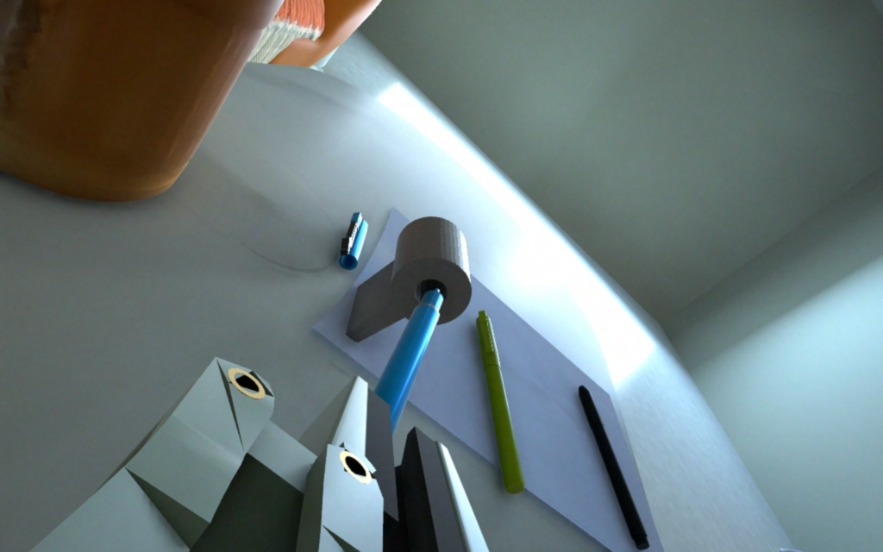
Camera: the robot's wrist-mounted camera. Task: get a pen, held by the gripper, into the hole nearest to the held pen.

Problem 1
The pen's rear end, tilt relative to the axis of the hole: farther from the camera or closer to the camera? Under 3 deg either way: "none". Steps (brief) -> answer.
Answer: Leading end at x=437, y=289
50 mm back along its center line: x=410, y=349
If it were straight, that would be at x=438, y=361
The difference has a component of 10.1 px closer to the camera
At about 2.06 px/mm, that's 10.1 / 2.06 = 4.9 mm
Its rear end leans asin(4.9 / 50) = 6° that way, so its leading end points farther from the camera
So: closer
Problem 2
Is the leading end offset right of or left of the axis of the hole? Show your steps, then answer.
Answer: Leading end at x=437, y=289, hole at x=430, y=293
Gap along the axis ≈ 11.2 mm
Pushed straight in, it lands at x=437, y=277
Its miss has a component of 6.3 px right
Scale that way ≈ 2.03 px/mm
Offset = 6.3 / 2.03 = 3.1 mm
So: right
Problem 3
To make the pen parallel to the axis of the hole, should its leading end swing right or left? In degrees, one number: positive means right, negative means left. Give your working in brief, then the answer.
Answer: Leading end at x=437, y=289
50 mm back along its center line: x=410, y=349
If it were straight, that would be at x=438, y=361
The difference has a component of 27.2 px left
At about 2.67 px/mm, that's 27.2 / 2.67 = 10.2 mm
Its rear end leans asin(10.2 / 50) = 12° that way, so its leading end points right
So: -12
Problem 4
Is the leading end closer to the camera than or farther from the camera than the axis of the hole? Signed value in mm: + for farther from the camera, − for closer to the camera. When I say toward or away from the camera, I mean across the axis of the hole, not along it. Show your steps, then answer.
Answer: Leading end at x=437, y=289, hole at x=430, y=293
Gap along the axis ≈ 11.2 mm
Pushed straight in, it lands at x=437, y=277
Its miss has a component of 15.8 px closer to the camera
Scale that way ≈ 1.72 px/mm
Offset = 15.8 / 1.72 = 9.2 mm
So: -9.2
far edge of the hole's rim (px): x=430, y=307
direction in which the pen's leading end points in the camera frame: [0.19, -0.42, 0.89]
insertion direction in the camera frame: [-0.01, -0.52, 0.86]
